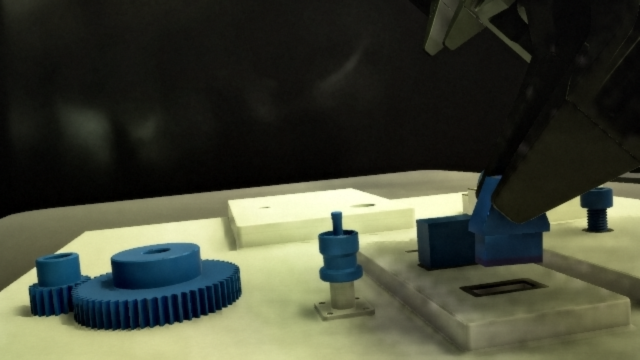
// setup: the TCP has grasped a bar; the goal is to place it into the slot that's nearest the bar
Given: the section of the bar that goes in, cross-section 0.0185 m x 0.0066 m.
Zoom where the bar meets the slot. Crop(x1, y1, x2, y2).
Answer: crop(440, 210, 570, 340)
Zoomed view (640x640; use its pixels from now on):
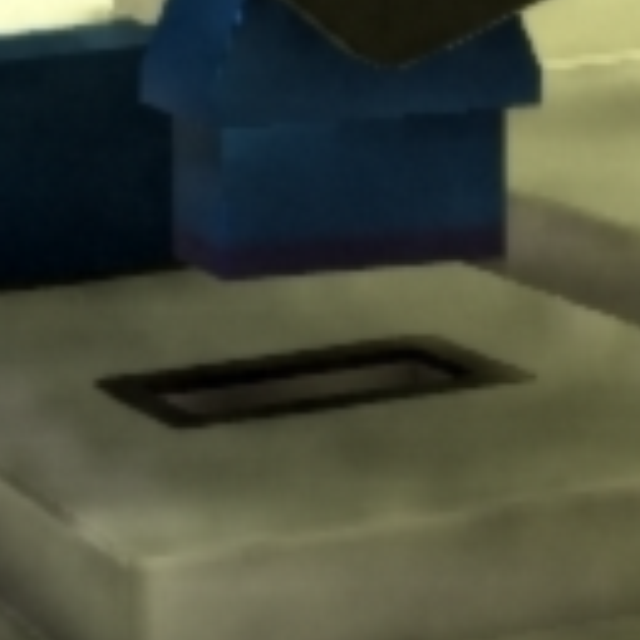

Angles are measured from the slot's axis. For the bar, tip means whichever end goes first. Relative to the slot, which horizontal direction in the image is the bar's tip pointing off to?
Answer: Left

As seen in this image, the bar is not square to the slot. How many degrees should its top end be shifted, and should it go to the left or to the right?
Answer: 3 degrees, to the left

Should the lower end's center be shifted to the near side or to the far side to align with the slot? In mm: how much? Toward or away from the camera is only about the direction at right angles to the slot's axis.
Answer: far side, 3.0 mm

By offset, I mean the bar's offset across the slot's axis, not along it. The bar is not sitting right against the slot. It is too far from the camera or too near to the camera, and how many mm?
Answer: Too near to the camera, by 3.0 mm.
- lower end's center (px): (338, 257)
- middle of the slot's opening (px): (307, 379)
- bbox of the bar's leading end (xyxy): [173, 233, 506, 281]
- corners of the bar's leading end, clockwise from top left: (173, 256), (447, 233), (506, 257), (222, 281)
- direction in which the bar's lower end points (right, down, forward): [0.04, 0.99, 0.09]
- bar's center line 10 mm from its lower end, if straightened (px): (329, 96)
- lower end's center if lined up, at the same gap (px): (300, 246)
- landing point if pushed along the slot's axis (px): (345, 393)
